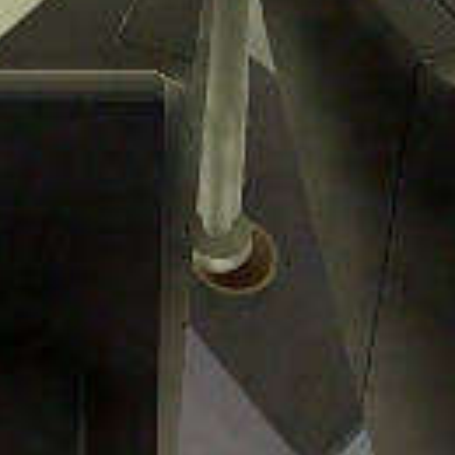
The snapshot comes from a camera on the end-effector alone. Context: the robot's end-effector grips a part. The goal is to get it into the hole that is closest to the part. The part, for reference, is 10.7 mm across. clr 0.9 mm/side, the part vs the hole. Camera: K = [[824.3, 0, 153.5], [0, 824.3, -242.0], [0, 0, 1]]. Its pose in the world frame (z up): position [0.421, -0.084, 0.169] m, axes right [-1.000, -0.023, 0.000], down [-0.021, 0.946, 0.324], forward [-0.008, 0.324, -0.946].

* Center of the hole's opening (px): (233, 253)
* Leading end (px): (215, 248)
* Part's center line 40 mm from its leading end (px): (226, 24)
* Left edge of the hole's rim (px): (194, 247)
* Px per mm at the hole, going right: 6.3
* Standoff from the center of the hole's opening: 8.1 mm
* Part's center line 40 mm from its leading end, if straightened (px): (229, 24)
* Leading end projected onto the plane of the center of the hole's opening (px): (213, 287)
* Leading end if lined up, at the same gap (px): (235, 214)
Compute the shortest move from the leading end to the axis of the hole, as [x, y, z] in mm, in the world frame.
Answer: [-3.6, 0.0, -6.1]
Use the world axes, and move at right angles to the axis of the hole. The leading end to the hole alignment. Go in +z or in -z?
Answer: -z
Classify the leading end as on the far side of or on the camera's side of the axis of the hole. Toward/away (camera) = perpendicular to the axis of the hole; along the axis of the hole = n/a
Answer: Camera's side
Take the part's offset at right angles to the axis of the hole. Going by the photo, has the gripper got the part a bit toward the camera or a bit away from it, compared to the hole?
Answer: A bit toward the camera, 6.5 mm.
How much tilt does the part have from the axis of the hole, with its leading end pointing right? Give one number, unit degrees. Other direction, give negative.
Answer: 1
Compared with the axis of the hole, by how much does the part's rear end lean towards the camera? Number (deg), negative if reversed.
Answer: 0
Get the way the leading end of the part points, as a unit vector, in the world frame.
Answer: [-0.01, 1.00, 0.00]
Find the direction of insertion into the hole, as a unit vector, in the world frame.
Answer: [0.00, 1.00, 0.00]
